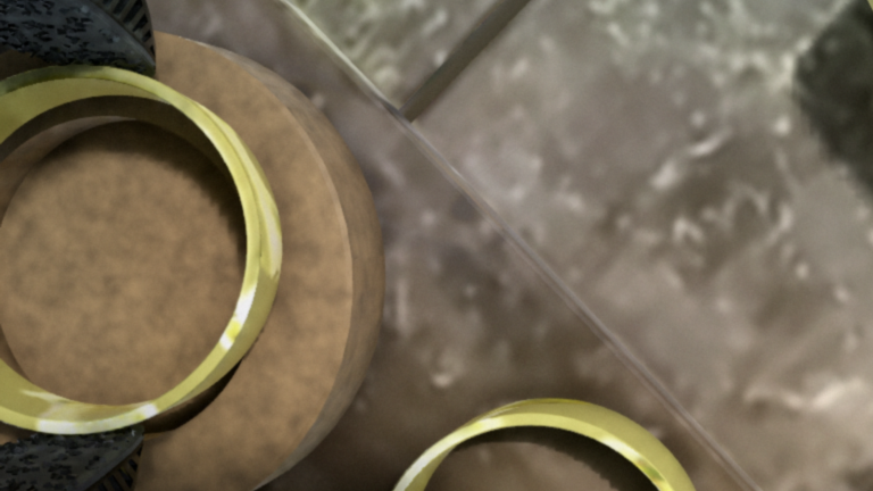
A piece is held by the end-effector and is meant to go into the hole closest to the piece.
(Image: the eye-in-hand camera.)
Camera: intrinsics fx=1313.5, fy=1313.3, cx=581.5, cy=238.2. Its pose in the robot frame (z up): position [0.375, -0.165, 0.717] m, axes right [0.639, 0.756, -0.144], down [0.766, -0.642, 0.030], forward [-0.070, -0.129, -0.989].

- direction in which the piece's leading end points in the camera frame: [-0.07, 0.02, 1.00]
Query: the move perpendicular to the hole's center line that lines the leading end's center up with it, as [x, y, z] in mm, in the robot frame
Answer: [0.7, -7.4, 0.0]
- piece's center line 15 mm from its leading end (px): (87, 248)
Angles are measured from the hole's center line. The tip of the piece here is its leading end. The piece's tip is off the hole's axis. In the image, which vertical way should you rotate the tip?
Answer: Up
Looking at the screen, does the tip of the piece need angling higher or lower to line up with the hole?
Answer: Higher
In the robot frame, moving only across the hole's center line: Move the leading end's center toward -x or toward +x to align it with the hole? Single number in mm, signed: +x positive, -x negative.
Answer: 1
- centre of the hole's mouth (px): (105, 281)
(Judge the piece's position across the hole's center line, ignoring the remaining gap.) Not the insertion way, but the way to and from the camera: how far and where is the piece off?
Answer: 6 mm too close to the camera
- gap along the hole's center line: 6 mm
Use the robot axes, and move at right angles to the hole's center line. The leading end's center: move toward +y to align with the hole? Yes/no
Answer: no
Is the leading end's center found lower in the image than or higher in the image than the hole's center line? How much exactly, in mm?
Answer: higher, 5 mm
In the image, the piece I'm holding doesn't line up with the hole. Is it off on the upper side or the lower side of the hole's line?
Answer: upper
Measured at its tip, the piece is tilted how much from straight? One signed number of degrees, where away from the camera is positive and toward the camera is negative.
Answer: +13°
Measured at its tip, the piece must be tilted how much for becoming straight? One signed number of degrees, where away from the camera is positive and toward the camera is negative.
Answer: -13°
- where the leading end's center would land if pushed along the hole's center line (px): (136, 248)
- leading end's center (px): (116, 249)
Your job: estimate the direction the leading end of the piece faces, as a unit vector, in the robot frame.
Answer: [-0.10, -0.20, -0.98]
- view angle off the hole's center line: 28°
